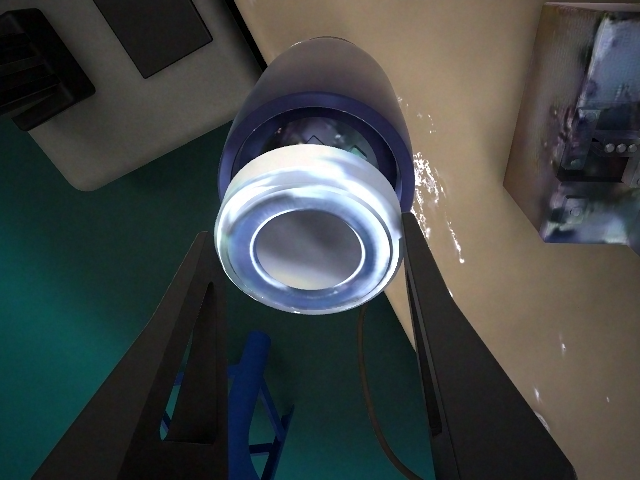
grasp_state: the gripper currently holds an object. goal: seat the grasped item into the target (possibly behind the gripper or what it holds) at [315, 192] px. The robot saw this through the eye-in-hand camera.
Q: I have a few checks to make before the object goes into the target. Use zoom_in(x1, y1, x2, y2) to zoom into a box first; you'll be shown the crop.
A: zoom_in(170, 0, 480, 310)
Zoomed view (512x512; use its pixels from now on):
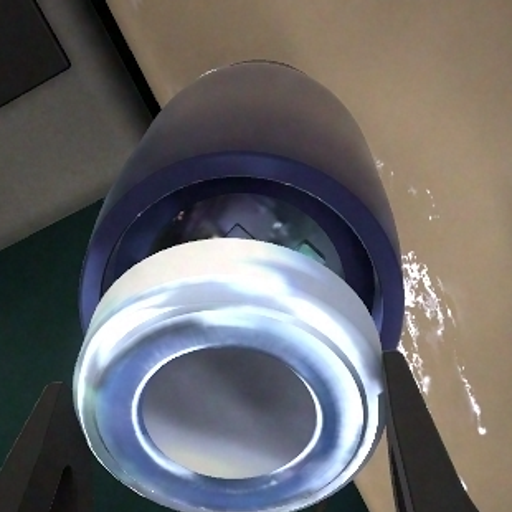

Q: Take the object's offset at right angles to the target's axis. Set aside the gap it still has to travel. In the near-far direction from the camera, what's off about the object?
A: It's too far from the camera.

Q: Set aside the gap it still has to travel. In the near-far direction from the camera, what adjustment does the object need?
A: Move it nearer the camera.

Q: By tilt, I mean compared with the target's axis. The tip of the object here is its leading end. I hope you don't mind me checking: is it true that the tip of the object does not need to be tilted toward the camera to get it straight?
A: Yes

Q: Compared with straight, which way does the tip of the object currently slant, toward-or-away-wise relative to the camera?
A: Toward the camera
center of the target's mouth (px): [240, 318]
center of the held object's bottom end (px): [233, 371]
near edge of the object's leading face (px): [248, 239]
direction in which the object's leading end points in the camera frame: [0.04, -0.64, 0.77]
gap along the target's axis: 17.7 mm
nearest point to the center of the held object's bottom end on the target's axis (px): [236, 354]
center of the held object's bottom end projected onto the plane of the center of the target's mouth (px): [237, 333]
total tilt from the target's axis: 10°
